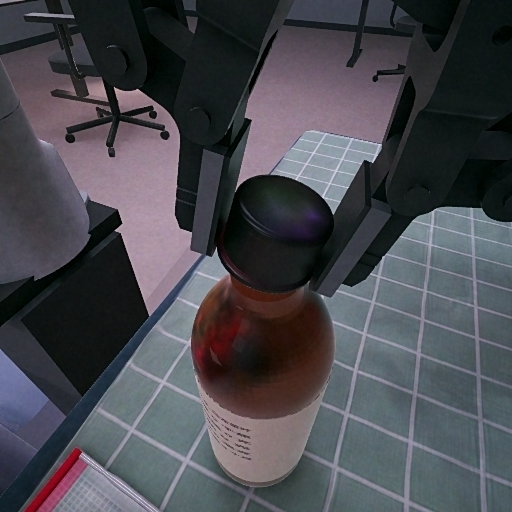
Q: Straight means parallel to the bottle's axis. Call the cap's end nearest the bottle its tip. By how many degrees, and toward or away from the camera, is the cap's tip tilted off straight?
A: 3 degrees, away from the camera.

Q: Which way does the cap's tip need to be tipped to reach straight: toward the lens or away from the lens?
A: Toward the lens, by 3°.

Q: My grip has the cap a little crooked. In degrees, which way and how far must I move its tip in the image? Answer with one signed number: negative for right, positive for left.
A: -14°

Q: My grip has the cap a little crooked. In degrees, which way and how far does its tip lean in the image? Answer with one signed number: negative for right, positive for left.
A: 14°

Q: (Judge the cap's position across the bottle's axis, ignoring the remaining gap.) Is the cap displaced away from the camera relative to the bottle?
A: No
